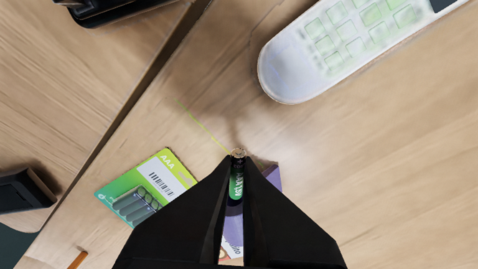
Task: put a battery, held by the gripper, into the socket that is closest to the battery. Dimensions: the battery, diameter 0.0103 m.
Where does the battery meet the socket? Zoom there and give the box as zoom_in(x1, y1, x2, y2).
zoom_in(180, 140, 280, 240)
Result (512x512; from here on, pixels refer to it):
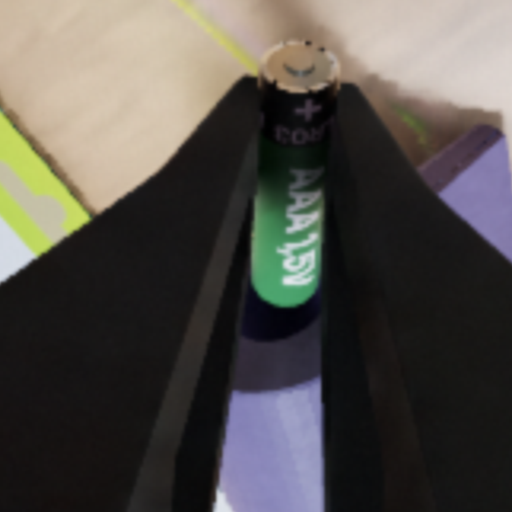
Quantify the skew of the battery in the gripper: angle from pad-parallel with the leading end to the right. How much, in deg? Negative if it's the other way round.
1
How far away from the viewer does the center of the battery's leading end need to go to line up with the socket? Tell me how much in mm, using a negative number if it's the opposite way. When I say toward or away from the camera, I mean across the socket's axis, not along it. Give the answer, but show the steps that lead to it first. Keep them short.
Leading end at (285, 278), socket at (276, 301)
Gap along the axis ≈ 5.6 mm
Pushed straight in, it lands at (292, 306)
Its miss has a component of 9.7 px toward the viewer
Scale that way ≈ 4.62 px/mm
Offset = 9.7 / 4.62 = 2.1 mm
=> 2.1
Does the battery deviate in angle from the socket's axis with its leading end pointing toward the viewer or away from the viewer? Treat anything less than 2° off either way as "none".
Away
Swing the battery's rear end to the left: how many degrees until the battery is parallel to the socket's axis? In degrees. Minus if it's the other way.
11
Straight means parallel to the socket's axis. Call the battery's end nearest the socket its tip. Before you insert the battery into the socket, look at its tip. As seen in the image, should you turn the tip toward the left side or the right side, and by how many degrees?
The right side, 11 degrees
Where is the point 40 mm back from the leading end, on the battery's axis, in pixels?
(298, 85)
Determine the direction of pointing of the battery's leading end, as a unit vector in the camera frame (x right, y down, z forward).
[-0.05, 0.81, 0.59]
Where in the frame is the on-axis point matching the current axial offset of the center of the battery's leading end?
(268, 273)
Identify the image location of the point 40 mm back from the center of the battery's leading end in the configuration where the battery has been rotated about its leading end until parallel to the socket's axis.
(223, 51)
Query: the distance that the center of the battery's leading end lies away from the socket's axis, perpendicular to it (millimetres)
3.1 mm
